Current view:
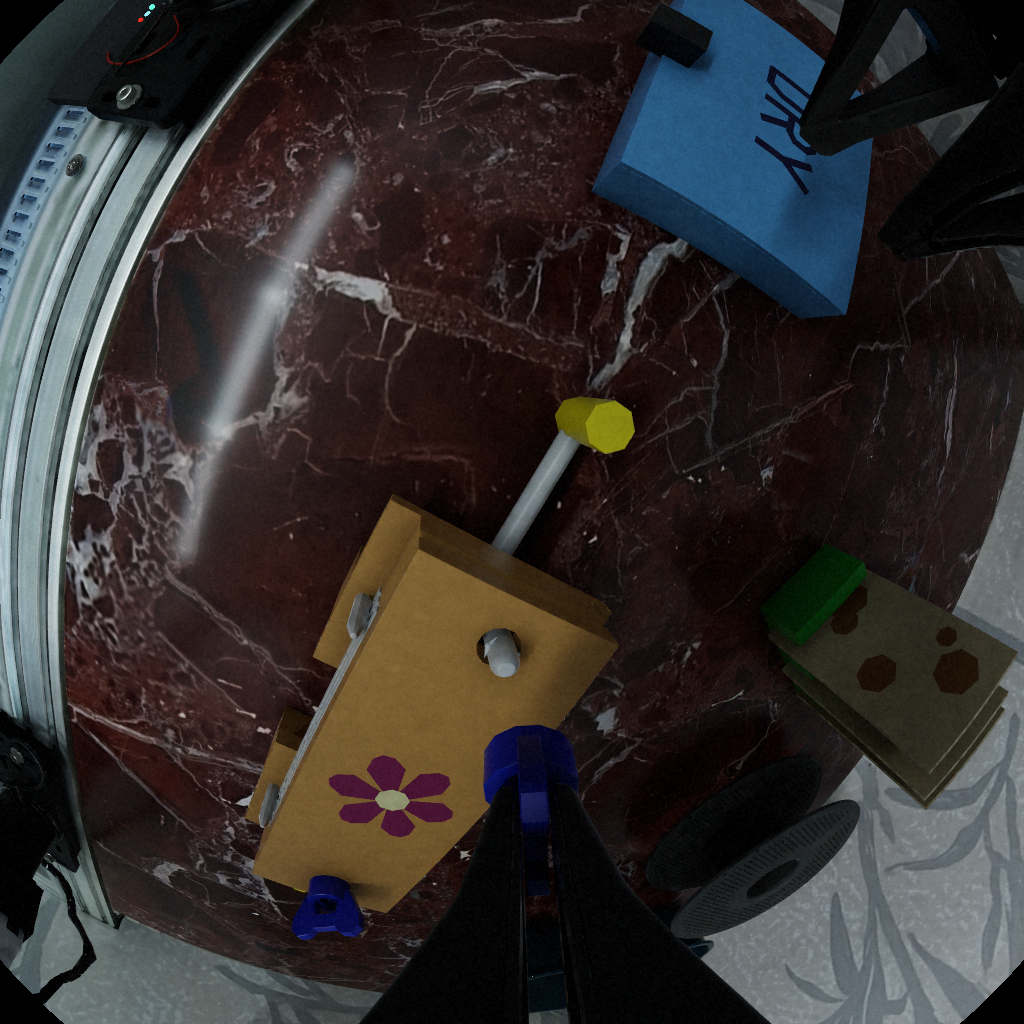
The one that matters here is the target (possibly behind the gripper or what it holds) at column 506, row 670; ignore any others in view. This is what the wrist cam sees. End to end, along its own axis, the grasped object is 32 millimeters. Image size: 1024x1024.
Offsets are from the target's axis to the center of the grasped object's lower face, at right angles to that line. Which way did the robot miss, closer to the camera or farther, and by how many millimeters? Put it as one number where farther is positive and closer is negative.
+3.7 mm

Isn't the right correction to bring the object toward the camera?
Yes

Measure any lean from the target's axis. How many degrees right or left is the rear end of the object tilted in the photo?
8.5° left.

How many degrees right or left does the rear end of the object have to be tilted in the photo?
8.5° right.
